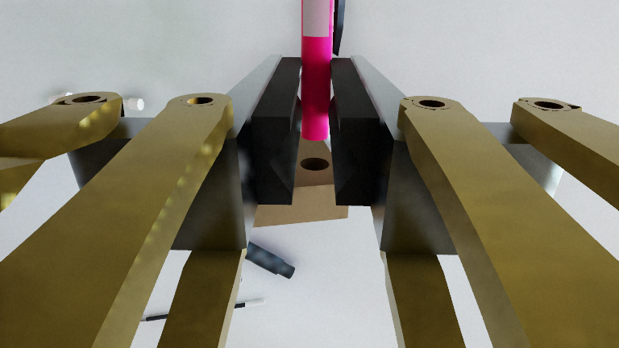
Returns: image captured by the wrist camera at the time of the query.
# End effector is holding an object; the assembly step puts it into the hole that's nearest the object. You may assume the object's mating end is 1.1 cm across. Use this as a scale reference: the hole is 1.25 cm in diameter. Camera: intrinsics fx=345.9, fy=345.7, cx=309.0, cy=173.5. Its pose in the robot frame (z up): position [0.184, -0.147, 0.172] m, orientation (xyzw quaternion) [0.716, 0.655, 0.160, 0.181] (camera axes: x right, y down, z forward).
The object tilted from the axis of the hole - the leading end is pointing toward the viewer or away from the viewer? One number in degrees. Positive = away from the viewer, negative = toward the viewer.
-1
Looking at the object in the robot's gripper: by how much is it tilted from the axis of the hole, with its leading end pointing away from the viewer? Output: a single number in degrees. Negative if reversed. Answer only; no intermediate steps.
-1
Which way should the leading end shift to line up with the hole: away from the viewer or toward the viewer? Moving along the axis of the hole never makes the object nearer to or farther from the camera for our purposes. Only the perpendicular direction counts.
Away
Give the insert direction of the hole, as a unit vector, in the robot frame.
[0.99, -0.12, 0.00]
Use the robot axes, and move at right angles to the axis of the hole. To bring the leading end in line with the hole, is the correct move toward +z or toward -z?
-z
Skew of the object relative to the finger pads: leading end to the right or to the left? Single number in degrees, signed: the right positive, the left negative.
0
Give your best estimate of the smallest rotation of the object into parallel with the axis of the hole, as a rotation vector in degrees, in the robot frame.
[0, 1, -1]
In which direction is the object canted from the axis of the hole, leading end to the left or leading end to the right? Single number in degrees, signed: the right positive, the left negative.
1
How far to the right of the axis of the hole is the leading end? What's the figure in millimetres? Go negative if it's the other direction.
0
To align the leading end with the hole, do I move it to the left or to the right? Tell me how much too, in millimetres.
0 mm
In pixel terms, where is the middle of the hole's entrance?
(314, 163)
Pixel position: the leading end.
(314, 135)
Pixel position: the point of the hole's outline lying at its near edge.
(314, 170)
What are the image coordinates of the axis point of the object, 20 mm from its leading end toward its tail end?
(315, 84)
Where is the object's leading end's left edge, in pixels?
(300, 135)
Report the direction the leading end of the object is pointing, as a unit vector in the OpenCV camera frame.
[-0.01, 0.89, 0.46]
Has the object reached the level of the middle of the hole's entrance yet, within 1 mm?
No
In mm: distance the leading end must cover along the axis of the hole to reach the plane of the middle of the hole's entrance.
15 mm
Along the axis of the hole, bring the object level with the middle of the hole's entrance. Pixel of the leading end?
(313, 168)
